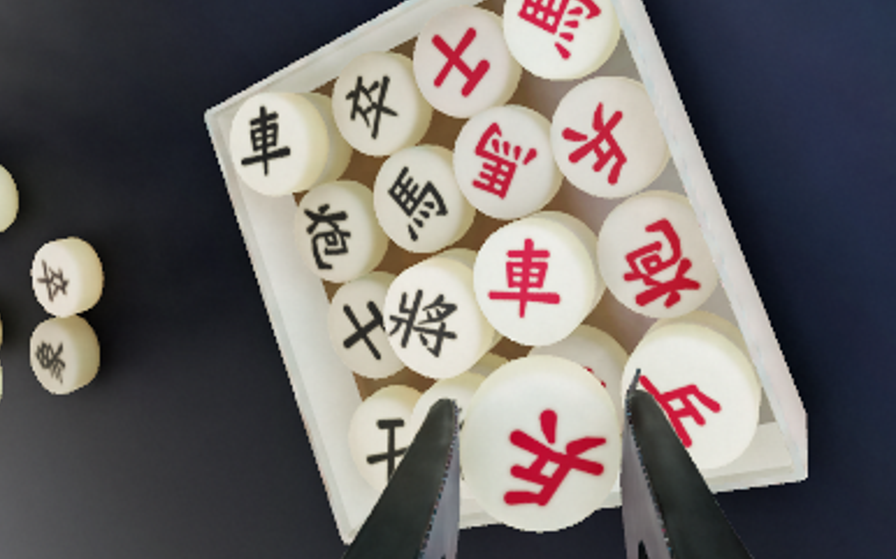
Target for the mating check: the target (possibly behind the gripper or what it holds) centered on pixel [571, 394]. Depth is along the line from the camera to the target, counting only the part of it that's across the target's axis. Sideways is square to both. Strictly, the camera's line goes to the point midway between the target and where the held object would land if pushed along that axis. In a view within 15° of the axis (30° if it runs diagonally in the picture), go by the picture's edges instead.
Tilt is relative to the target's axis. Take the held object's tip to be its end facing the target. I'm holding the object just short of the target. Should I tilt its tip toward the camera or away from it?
Toward the camera.
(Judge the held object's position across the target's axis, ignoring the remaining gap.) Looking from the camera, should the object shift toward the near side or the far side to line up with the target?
Far side
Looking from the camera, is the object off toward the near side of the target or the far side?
Near side
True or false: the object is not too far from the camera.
True
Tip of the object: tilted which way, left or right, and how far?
18° to the left
